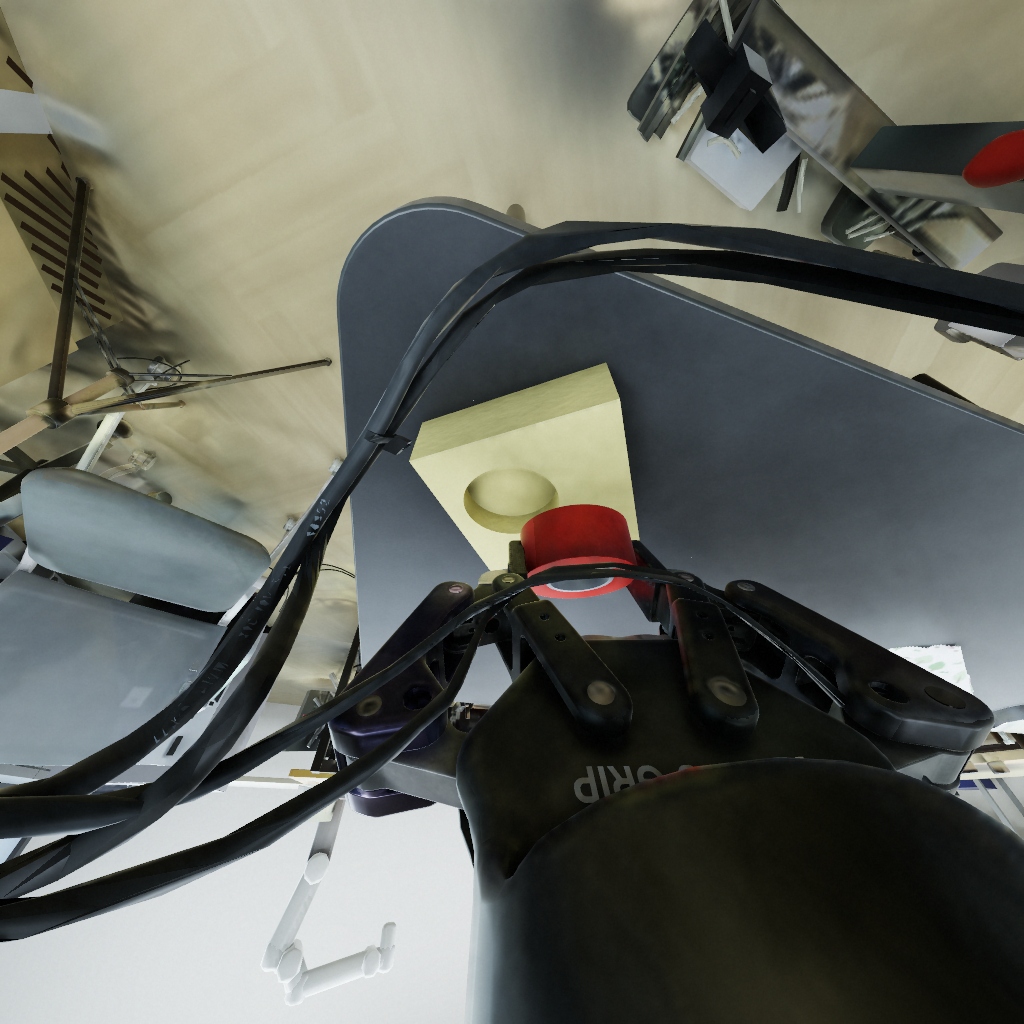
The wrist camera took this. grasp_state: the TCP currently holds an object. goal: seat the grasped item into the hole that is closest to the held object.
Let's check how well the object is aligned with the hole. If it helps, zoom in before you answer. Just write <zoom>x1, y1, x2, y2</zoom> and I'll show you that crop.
<zoom>380, 350, 720, 690</zoom>
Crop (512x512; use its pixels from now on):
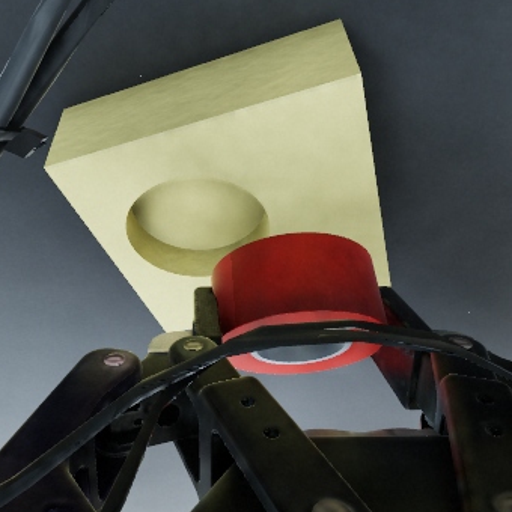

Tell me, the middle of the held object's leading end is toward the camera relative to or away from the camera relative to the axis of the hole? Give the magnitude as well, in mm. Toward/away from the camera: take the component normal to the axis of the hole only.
toward, 3.4 mm

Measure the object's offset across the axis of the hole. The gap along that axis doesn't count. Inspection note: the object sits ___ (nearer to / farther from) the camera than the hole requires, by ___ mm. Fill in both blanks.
Nearer to, 3.4 mm

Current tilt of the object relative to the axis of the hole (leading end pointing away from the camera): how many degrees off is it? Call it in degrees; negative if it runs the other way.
-10.3

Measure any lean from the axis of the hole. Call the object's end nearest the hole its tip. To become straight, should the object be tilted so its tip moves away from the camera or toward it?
It should be tilted so its tip moves away from the camera.

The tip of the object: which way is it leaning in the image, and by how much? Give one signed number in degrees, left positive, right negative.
1.8°

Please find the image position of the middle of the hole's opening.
(197, 231)

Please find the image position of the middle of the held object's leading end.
(290, 275)

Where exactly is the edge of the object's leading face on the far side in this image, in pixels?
(285, 308)

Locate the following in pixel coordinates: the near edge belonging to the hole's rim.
(190, 176)

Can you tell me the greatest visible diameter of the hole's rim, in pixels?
144 px

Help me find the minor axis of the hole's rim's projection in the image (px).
100 px

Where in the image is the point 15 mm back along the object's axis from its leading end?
(296, 318)

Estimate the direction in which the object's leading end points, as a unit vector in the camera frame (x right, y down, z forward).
[-0.03, -0.85, 0.53]

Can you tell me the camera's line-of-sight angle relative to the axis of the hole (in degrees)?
46.4°

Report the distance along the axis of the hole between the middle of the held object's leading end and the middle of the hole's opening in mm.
24.9 mm
